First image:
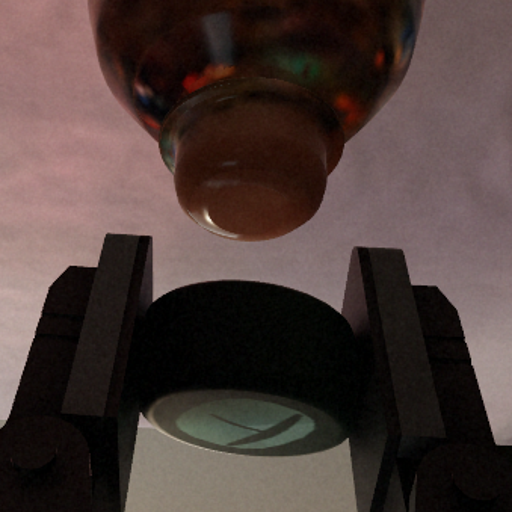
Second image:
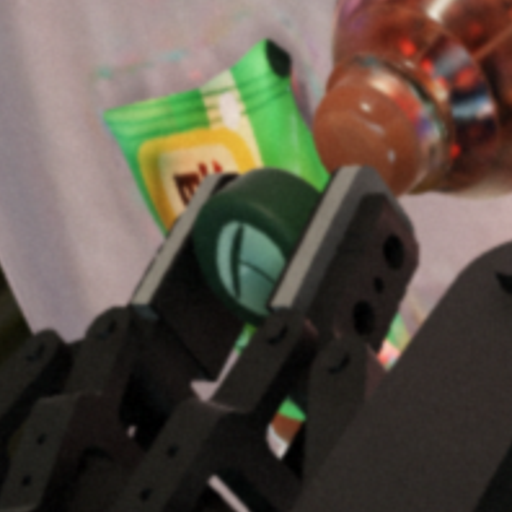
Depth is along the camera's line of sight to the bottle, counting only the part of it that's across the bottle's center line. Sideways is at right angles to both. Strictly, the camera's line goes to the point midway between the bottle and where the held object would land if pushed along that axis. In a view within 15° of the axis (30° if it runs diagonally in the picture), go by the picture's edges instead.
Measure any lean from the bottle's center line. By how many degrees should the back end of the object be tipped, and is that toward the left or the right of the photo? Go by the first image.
2.1°, toward the right.
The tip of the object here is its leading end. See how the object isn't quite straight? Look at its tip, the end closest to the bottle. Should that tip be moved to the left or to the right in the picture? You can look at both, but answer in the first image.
Left
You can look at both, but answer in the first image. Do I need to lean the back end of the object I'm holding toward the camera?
Yes.
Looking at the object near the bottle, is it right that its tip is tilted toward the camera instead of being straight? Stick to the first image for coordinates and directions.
Yes
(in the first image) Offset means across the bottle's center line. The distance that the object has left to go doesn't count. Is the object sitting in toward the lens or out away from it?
in
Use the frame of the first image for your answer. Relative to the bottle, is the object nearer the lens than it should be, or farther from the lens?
Nearer
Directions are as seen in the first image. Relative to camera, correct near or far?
Far
